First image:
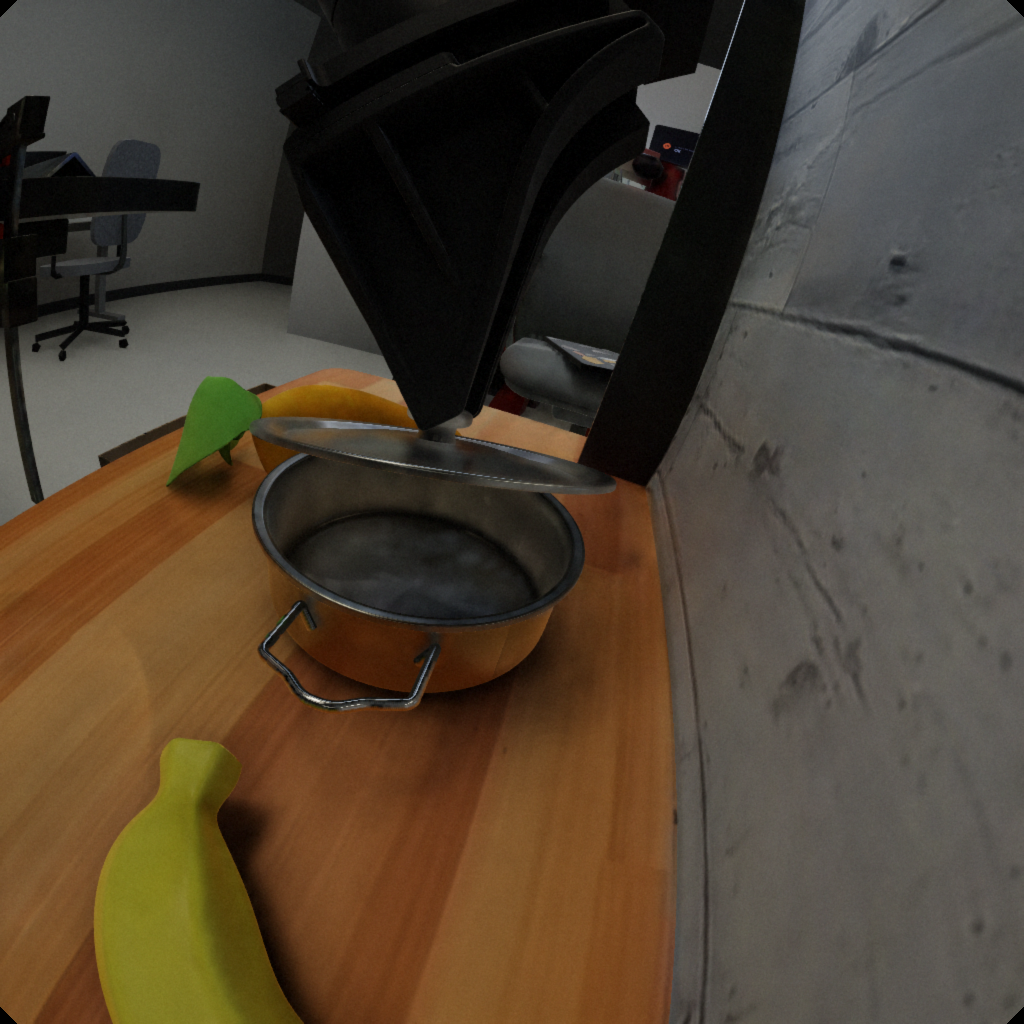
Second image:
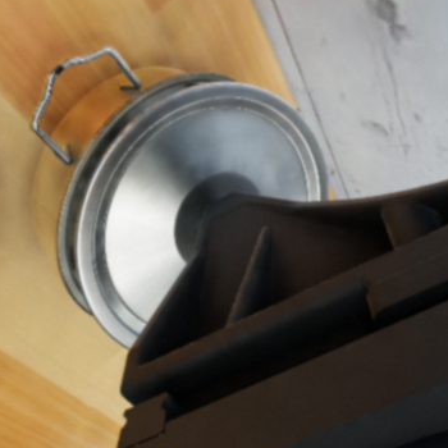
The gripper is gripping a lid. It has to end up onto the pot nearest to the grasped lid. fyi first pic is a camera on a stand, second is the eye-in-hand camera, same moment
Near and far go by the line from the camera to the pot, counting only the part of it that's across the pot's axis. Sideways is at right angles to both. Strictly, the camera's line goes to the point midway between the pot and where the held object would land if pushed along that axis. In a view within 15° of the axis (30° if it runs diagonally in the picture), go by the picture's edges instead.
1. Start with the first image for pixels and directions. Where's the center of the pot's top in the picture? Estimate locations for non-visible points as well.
(422, 506)

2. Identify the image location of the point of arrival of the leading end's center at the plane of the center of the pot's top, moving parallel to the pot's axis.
(423, 509)

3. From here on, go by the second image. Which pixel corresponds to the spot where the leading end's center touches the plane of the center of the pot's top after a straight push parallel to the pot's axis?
(186, 200)

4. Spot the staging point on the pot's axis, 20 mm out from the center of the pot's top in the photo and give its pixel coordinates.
(218, 220)

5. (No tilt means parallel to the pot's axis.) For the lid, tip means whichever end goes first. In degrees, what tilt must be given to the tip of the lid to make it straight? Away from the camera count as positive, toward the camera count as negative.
-17.5°

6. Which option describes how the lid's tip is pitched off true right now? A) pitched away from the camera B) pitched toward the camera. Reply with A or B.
A

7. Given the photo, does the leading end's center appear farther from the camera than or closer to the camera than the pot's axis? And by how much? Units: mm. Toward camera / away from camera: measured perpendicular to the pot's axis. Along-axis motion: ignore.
farther, 2 mm

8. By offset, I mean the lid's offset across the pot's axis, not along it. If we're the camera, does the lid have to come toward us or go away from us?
toward us

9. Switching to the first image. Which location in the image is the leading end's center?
(433, 454)

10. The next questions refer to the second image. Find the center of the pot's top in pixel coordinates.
(183, 199)

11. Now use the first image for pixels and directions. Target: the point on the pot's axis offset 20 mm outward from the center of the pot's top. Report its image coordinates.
(434, 444)

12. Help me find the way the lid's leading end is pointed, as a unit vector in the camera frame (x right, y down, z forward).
[-0.19, 0.96, 0.20]

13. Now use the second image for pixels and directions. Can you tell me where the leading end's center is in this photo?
(216, 219)

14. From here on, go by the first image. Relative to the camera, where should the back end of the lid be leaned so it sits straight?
Toward the camera
